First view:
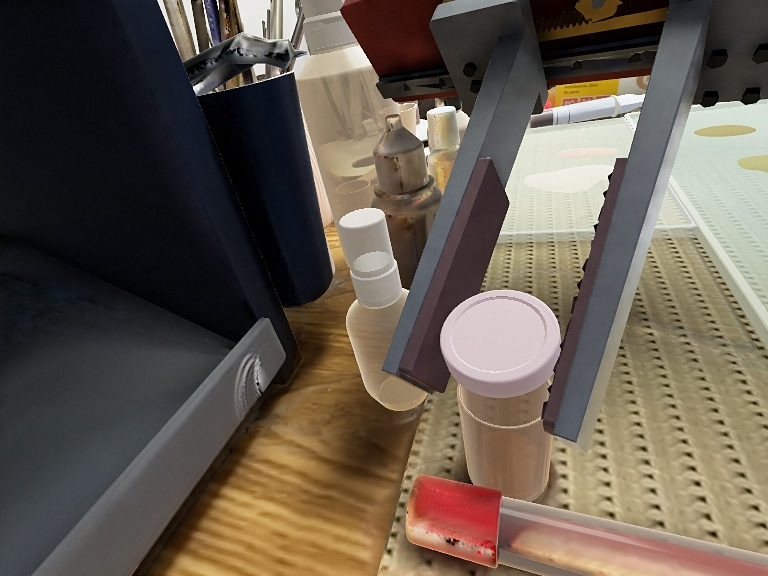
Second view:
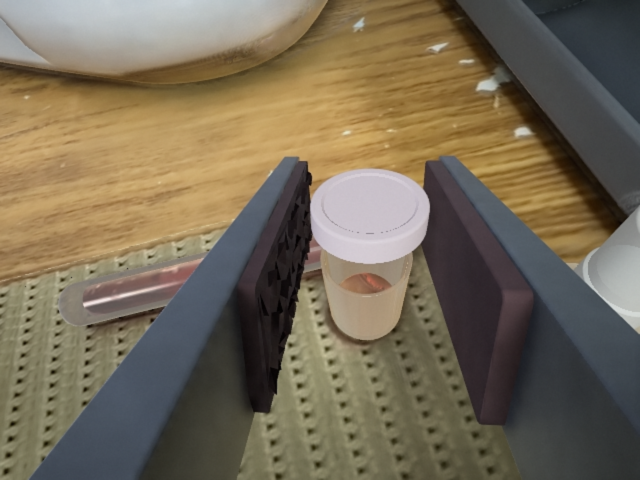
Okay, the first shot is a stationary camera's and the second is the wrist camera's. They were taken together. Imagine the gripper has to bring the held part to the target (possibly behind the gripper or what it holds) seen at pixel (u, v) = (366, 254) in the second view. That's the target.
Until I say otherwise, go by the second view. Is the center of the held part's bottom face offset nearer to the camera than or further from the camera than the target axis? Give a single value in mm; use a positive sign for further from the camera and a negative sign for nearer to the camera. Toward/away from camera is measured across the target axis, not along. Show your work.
The second view: leading end at (368, 222), target at (366, 254)
The first view: leading end at (500, 347), target at (504, 390)
Let g be the gap along the axis, d the offset away from the second view's camera, and s the offset to the right in the second view
s ≈ 0.3 mm
In the second view it looks 6.6 mm out along the axis: 0.5 g + 0.87 d = 6.6
In the first view it looks 8.6 mm out along the axis: 0.66 g - 0.68 d + 0.32 s = 8.6
Solving: g = 13.0 mm, d = 0.1 mm
Answer: 0.1
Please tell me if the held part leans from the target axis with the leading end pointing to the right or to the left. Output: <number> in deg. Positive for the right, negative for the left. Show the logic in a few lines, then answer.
Leading end at (368, 222)
10 mm back along its center line: (369, 182)
If it were straight, that would be at (369, 191)
The difference has a component of 0.1 px to the right
At about 5.39 px/mm, that's 0.1 / 5.39 = 0.0 mm
Its top leans asin(0.0 / 10) = 0° that way
Answer: 0
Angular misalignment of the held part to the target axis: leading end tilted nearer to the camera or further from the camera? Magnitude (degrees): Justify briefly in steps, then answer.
Leading end at (368, 222)
10 mm back along its center line: (369, 182)
If it were straight, that would be at (369, 191)
The difference has a component of 10.1 px further from the camera
At about 4.18 px/mm, that's 10.1 / 4.18 = 2.4 mm
Its top leans asin(2.4 / 10) = 14° that way, so its leading end points nearer to the camera
Answer: nearer, 14°
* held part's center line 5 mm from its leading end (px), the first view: (497, 333)
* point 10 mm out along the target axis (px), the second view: (366, 231)
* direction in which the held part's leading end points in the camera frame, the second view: [0.06, 0.72, 0.69]
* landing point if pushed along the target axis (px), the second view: (367, 254)
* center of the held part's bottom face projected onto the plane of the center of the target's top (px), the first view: (502, 390)
